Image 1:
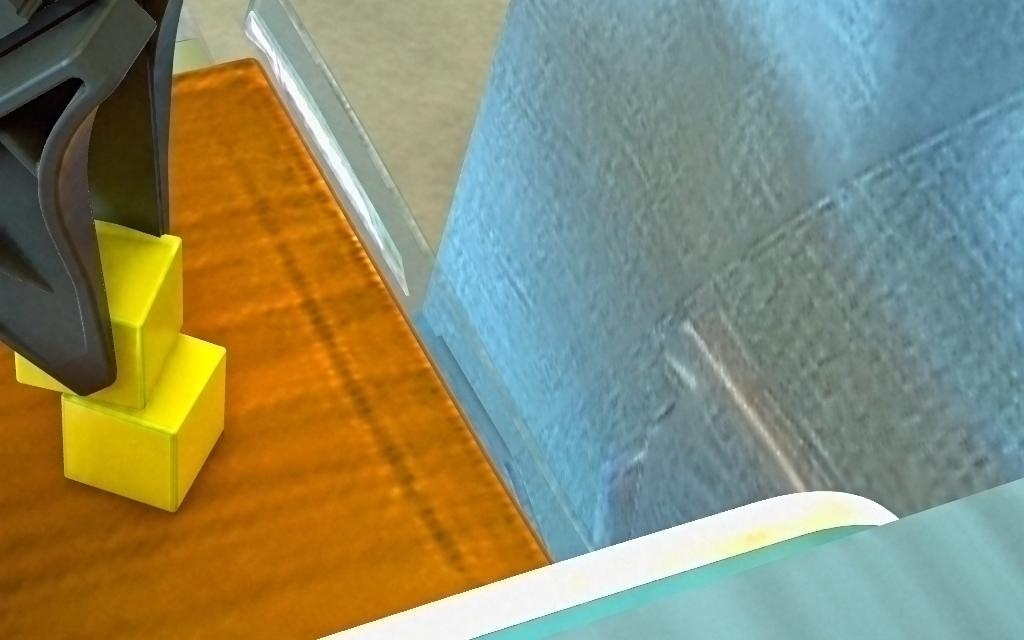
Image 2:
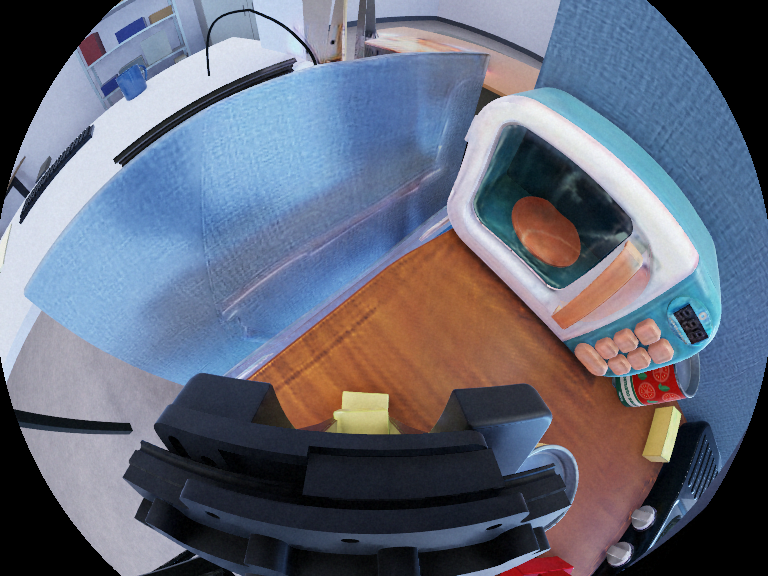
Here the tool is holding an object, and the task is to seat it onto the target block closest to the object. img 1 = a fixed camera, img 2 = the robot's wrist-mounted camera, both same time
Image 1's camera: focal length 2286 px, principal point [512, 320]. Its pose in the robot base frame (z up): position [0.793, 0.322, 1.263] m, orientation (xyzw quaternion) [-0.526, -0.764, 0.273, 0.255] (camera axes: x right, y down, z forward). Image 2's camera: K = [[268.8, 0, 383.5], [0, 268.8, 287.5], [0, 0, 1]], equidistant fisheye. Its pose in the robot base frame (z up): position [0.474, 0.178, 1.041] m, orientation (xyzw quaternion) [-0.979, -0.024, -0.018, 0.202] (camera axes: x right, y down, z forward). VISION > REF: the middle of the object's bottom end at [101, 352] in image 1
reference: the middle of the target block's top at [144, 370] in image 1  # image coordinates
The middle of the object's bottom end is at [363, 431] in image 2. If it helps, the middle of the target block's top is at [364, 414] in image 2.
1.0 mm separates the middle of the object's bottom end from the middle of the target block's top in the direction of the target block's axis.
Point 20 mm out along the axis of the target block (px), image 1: [143, 311]
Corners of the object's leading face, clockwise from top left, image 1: [58, 294], [184, 322], [146, 413], [15, 383]
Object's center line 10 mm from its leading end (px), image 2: [363, 433]
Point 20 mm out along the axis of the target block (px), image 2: [363, 416]
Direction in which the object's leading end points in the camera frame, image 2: [-0.07, 0.39, 0.92]
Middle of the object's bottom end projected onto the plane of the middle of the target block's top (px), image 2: [363, 431]
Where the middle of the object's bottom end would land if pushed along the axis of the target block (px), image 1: [101, 355]

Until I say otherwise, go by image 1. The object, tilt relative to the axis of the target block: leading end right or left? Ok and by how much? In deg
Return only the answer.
Right, 0.7°

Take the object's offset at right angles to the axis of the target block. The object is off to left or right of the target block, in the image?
Left

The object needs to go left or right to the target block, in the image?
Right

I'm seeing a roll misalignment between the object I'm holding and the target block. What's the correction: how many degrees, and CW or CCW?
6.7° CW

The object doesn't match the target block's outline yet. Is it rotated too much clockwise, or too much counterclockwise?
It's rotated too much counterclockwise.

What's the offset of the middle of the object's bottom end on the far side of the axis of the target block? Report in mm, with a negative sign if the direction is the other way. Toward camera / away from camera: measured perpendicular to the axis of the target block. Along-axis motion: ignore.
5.2

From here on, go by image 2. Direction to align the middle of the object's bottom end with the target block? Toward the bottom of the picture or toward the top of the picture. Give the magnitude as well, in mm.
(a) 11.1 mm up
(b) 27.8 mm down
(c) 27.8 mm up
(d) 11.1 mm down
a

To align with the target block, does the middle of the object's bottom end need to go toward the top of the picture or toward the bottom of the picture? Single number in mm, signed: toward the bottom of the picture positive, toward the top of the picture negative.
-11.1
